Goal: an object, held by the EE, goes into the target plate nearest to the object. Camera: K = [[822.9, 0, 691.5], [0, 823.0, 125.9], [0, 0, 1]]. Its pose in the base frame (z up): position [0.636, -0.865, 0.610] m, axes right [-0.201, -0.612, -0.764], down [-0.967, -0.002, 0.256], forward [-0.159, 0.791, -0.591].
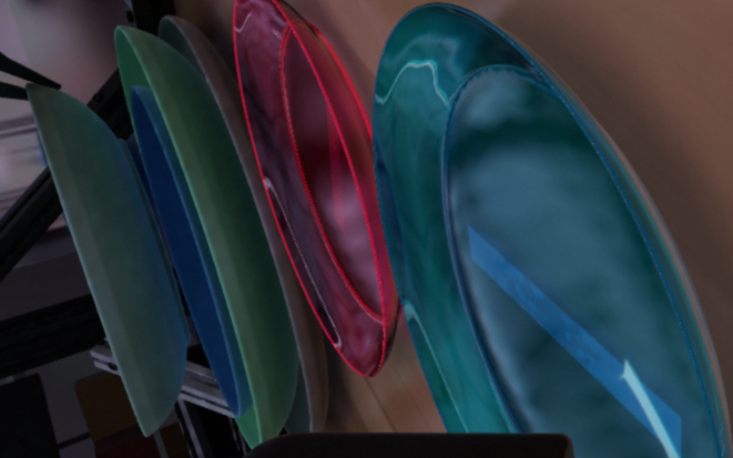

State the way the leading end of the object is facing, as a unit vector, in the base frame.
[0.00, -0.01, -1.00]
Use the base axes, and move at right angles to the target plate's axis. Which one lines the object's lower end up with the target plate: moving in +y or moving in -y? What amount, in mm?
Unclear from this view: probably between 3.0 mm -y and 12.0 mm +y. I'd look again from closer, or from another side.
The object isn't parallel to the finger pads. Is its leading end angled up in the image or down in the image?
up
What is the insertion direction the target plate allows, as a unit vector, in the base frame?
[0.00, 0.00, -1.00]
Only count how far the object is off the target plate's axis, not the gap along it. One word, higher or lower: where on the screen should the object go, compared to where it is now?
lower
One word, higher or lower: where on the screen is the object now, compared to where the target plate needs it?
higher
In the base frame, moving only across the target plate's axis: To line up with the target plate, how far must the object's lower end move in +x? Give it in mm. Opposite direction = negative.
-11.3
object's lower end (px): (159, 241)
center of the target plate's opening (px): (183, 253)
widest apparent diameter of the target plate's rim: 339 px
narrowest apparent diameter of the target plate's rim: 27 px
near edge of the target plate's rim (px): (199, 250)
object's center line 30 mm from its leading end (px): (96, 259)
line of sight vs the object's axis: 88°
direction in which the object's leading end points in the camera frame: [0.77, -0.26, 0.58]
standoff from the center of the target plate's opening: 9.8 mm
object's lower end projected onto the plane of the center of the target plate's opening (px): (178, 235)
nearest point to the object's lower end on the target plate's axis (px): (164, 259)
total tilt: 1°
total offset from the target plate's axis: 12.0 mm
